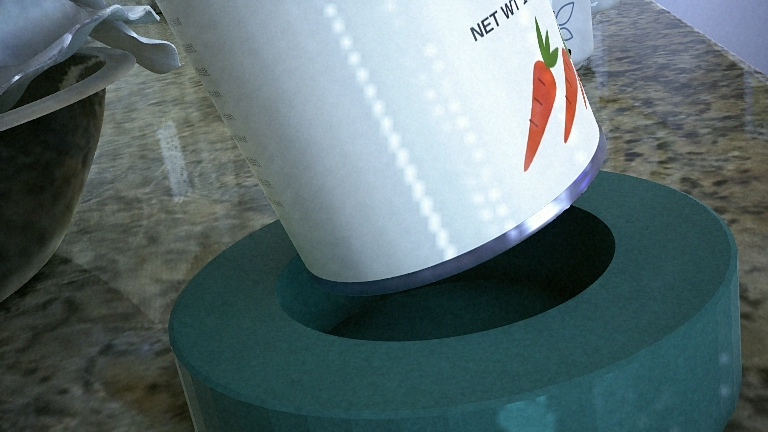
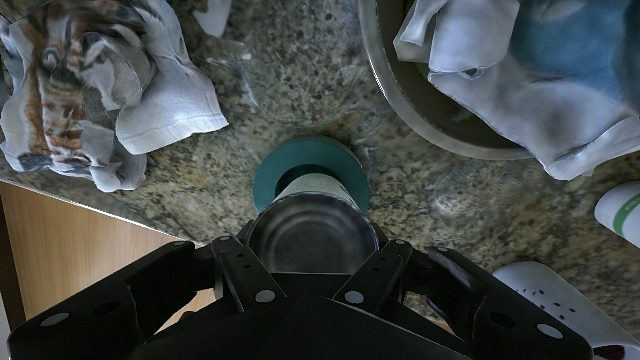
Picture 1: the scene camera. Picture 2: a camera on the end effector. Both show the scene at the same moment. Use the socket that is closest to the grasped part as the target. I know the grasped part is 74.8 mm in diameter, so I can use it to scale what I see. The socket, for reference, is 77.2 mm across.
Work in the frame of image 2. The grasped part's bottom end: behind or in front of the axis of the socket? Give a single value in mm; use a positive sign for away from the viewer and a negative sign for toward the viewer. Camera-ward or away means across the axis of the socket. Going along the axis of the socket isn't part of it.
5.4
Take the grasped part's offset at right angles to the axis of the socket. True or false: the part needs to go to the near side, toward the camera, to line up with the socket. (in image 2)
True
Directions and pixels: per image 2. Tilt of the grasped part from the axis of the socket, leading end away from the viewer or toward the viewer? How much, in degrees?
away, 15.7°
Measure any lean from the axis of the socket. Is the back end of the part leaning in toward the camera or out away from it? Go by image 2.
toward
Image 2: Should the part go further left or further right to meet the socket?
left
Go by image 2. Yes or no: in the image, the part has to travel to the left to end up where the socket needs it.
Yes
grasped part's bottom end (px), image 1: (450, 198)
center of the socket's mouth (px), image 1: (441, 256)
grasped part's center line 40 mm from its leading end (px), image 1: (376, 43)
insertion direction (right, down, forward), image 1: [0.17, 0.92, 0.34]
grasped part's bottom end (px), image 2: (315, 208)
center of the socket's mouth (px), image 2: (310, 198)
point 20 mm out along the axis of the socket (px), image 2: (308, 207)
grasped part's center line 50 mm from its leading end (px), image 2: (314, 223)
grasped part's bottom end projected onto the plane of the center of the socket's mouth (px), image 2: (316, 203)
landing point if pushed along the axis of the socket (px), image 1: (456, 240)
